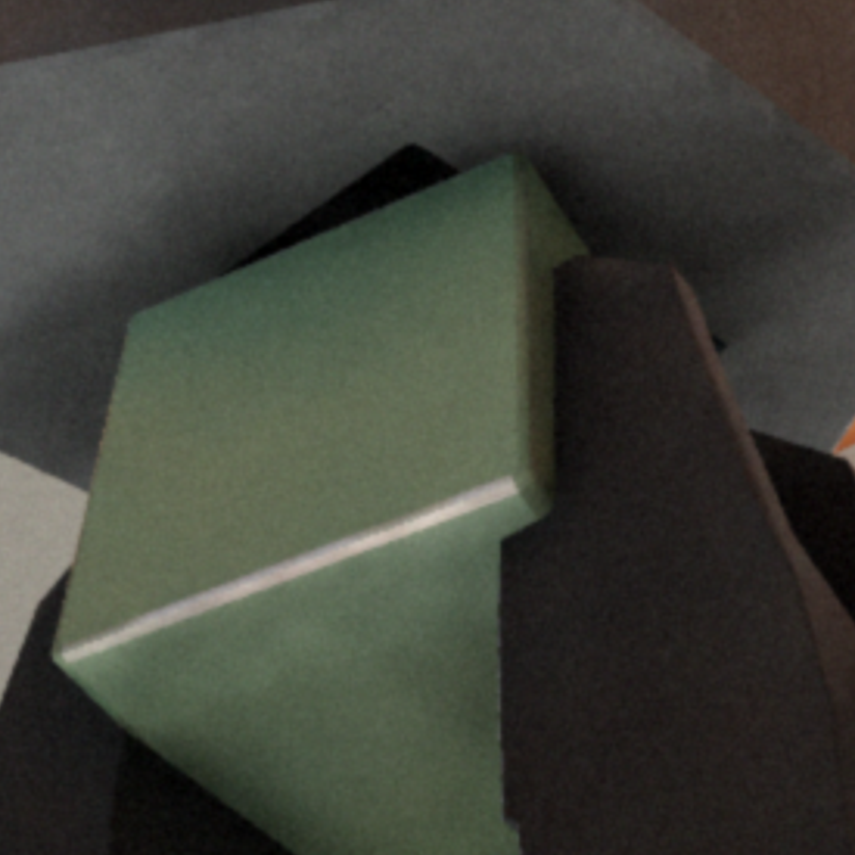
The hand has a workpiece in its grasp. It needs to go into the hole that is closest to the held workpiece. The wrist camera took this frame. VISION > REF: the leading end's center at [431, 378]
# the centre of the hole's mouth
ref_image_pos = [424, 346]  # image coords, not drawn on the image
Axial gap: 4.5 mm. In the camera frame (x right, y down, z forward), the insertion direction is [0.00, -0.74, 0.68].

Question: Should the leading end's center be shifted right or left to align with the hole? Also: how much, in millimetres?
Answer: left, 1 mm
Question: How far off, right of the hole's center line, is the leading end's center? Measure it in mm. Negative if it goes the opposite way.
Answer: 1
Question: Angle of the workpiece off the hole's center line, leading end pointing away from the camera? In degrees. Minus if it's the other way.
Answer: 11.6
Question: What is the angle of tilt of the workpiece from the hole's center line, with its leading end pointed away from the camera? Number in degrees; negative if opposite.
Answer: 11.6
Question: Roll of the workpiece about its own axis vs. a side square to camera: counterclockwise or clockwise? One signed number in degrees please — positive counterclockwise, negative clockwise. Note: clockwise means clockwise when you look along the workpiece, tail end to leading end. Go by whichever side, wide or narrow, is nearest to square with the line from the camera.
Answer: 30.9
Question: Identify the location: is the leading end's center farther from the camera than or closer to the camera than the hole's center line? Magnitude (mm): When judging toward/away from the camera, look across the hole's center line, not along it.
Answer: closer, 3 mm
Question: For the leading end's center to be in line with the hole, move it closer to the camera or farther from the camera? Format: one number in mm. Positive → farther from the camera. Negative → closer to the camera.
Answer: 3
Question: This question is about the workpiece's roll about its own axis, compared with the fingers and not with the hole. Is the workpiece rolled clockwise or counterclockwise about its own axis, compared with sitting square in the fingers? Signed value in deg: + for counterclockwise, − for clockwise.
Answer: -8.4
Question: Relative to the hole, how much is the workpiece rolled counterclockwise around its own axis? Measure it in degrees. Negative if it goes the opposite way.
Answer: -17.6
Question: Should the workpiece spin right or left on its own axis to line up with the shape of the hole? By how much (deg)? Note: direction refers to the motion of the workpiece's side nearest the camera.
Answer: left, 17.6°
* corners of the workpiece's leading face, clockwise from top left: [126, 312], [522, 142], [718, 441], [354, 578]
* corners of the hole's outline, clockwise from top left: [118, 347], [411, 140], [731, 345], [435, 510]
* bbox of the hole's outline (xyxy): [118, 140, 731, 510]
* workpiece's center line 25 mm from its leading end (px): [419, 680]
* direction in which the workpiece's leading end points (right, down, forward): [-0.02, -0.58, 0.81]
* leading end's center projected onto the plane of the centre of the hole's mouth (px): [433, 325]
